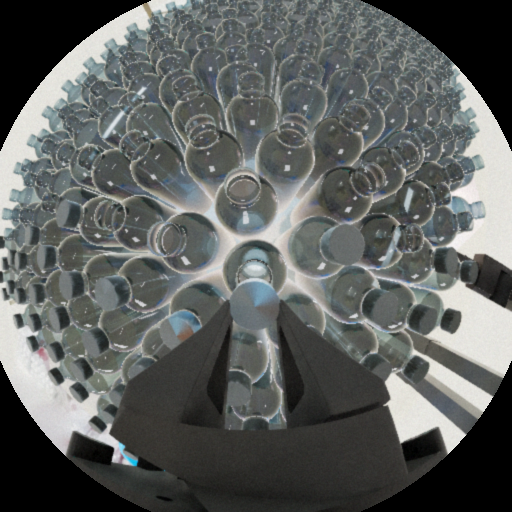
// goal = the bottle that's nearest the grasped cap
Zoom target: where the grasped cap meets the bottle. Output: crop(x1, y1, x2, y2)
crop(190, 220, 330, 360)
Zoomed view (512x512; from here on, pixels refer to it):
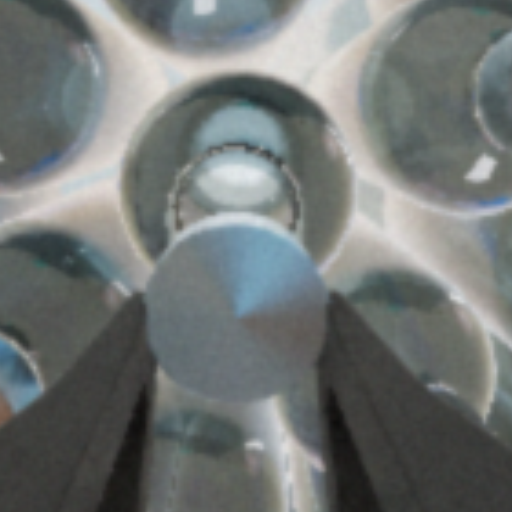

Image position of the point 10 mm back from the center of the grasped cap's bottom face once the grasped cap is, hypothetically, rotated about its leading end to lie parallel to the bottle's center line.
[235, 308]

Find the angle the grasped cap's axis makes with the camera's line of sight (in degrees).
13

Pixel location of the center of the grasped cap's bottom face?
[236, 293]

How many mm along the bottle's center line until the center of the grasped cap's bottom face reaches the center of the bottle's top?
Unclear when looking along the axis: probably 0 to 7 mm. A side view would help.

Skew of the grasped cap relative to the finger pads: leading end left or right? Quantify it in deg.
0°

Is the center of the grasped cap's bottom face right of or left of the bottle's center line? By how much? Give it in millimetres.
0.2 mm right

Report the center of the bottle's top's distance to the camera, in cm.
12.2 cm

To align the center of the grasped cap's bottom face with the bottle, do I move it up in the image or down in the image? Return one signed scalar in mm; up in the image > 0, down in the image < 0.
11.7

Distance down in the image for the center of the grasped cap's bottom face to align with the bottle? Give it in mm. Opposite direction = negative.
-11.7

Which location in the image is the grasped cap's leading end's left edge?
[154, 292]

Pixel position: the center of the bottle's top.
[235, 221]

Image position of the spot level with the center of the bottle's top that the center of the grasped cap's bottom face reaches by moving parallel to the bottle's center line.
[236, 286]
